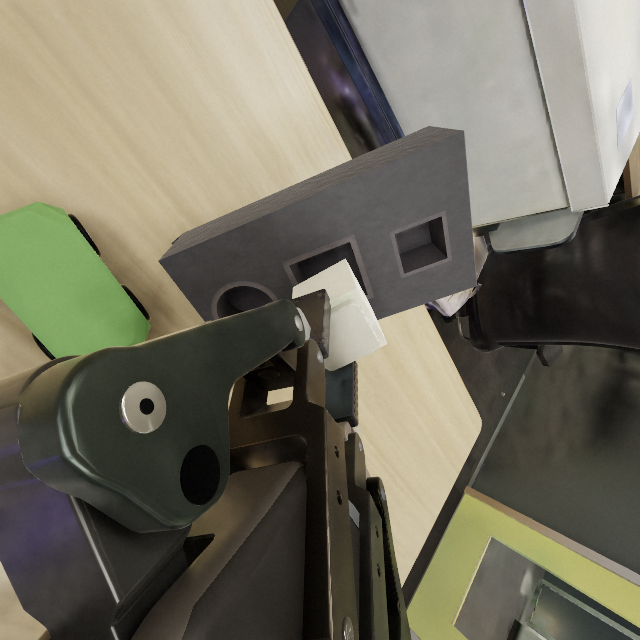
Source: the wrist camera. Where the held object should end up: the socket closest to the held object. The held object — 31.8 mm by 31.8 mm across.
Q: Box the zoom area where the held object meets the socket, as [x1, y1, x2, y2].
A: [250, 200, 430, 380]
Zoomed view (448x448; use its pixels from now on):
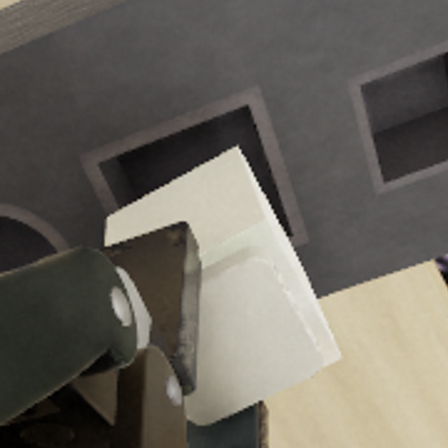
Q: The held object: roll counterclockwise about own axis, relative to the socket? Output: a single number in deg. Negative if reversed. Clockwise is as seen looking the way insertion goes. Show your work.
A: Across its leading end, its midline runs from (143,273) to (270,206)
Matched to the socket, that would run from (139,266) to (274,215)
So it's rolled about 8° counterclockwise
Answer: 8
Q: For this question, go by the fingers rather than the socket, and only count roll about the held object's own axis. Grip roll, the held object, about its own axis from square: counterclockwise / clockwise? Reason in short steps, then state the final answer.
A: Across its leading end, its midline runs from (143,273) to (270,206)
Square in the fingers, that would run from (139,267) to (273,213)
So it's rolled about 7° counterclockwise
Answer: Counterclockwise
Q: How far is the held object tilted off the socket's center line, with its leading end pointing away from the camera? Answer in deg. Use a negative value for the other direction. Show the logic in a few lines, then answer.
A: If it were straight, the held object would be seen about 31° from end-on
It's seen about 26° from end-on
Its back end leans 31 - 26 = 5° closer to the camera, so its leading end points farther from the camera
Answer: 5
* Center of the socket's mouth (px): (199,201)
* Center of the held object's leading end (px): (205,240)
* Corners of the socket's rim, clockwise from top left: (97,163), (248,104), (293,236), (156,284)
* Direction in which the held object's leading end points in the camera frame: [-0.05, -0.49, 0.87]
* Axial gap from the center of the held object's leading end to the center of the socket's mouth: 17.7 mm
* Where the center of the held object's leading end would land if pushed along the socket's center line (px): (198,203)
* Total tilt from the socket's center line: 6 degrees
